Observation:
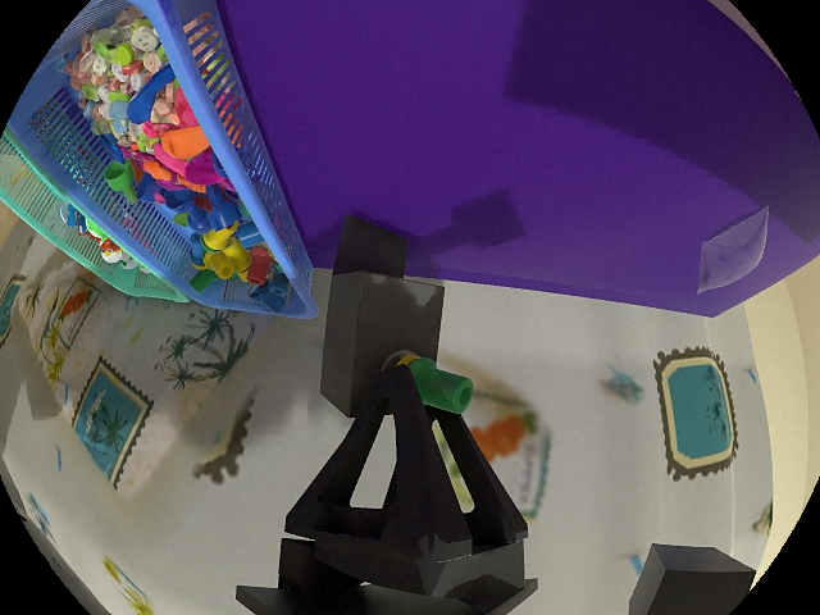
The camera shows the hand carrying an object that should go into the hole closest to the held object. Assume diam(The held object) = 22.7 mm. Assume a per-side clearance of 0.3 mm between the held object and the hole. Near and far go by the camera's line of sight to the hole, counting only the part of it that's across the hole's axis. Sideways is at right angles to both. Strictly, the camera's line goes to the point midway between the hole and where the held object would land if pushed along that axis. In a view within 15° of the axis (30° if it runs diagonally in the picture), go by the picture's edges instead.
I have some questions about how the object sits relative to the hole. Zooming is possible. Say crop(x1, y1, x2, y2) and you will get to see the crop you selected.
crop(330, 300, 500, 470)
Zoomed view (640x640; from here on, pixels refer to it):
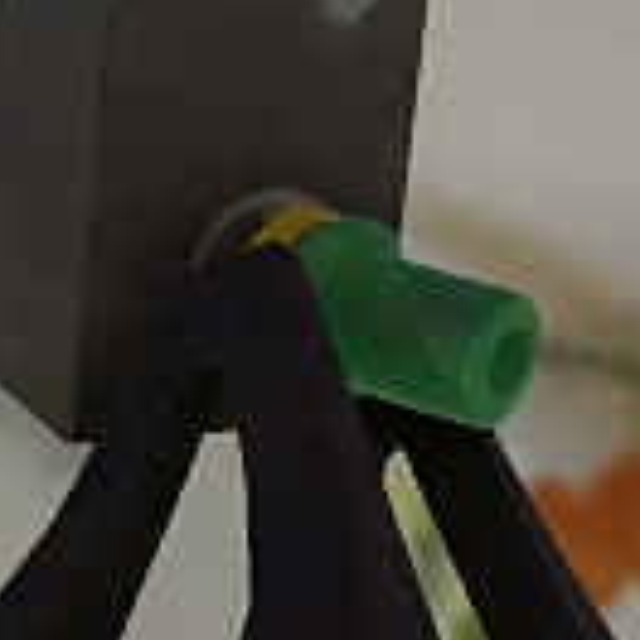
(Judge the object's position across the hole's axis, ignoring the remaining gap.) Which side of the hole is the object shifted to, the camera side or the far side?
The camera side, 6 mm.
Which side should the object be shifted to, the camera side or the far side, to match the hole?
The far side, 6 mm.
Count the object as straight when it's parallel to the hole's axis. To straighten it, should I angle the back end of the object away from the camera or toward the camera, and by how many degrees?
Toward the camera, 15 degrees
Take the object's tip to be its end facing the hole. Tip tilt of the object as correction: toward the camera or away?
As correction, the tip should be tilted 15° away from the camera.
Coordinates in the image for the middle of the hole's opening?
(272, 286)
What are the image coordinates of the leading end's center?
(287, 295)
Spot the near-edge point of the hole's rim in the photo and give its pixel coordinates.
(203, 258)
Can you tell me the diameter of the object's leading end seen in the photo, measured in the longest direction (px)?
181 px
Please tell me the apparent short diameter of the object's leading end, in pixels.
113 px
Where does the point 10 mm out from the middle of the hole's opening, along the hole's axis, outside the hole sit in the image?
(315, 304)
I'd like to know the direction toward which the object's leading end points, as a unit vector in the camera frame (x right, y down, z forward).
[-0.75, -0.10, 0.65]
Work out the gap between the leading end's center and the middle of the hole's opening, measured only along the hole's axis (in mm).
12 mm
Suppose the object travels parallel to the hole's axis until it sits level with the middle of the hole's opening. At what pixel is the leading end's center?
(237, 274)
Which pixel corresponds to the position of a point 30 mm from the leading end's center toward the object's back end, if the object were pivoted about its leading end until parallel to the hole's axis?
(452, 360)
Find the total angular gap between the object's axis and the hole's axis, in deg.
15 degrees
